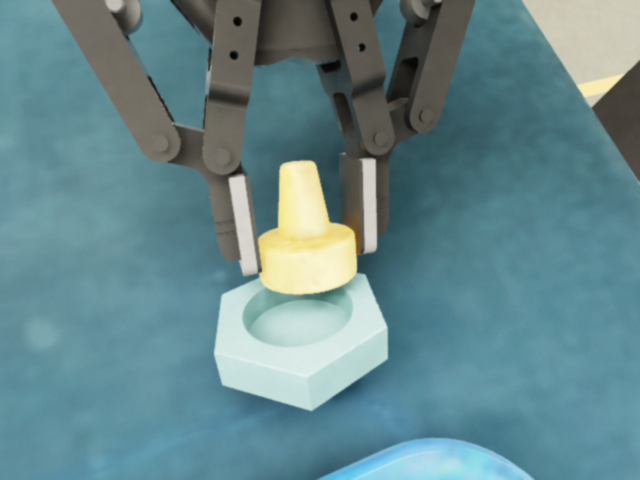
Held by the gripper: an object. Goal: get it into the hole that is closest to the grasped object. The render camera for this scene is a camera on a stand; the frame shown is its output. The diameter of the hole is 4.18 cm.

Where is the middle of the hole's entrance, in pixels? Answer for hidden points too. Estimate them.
[297, 308]
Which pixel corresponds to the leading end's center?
[308, 275]
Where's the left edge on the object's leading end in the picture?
[260, 280]
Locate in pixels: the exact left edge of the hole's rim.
[242, 315]
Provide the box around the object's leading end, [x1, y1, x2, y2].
[260, 258, 356, 295]
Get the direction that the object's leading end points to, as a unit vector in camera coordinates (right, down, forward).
[0.09, 0.95, 0.30]
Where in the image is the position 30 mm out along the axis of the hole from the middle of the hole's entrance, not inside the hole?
[288, 238]
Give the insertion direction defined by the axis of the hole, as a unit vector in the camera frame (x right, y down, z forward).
[0.08, 0.88, 0.47]
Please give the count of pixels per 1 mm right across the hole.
2.6
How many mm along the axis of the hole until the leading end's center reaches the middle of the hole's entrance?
5.3 mm
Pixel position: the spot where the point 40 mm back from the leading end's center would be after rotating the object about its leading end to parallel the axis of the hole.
[298, 181]
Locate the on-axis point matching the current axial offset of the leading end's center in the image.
[296, 297]
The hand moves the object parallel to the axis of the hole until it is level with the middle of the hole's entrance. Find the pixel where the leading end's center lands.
[310, 286]
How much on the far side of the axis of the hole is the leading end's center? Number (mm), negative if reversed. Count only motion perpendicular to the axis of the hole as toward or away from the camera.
+14.0
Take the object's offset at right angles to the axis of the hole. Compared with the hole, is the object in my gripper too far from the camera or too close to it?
It's too far from the camera.
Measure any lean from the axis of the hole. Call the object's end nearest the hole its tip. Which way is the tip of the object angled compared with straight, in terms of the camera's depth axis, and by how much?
Toward the camera, 10°
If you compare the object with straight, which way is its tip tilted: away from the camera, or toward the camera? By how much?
Toward the camera, 10 degrees
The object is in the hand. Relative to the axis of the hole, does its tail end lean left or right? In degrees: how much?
right, 1°
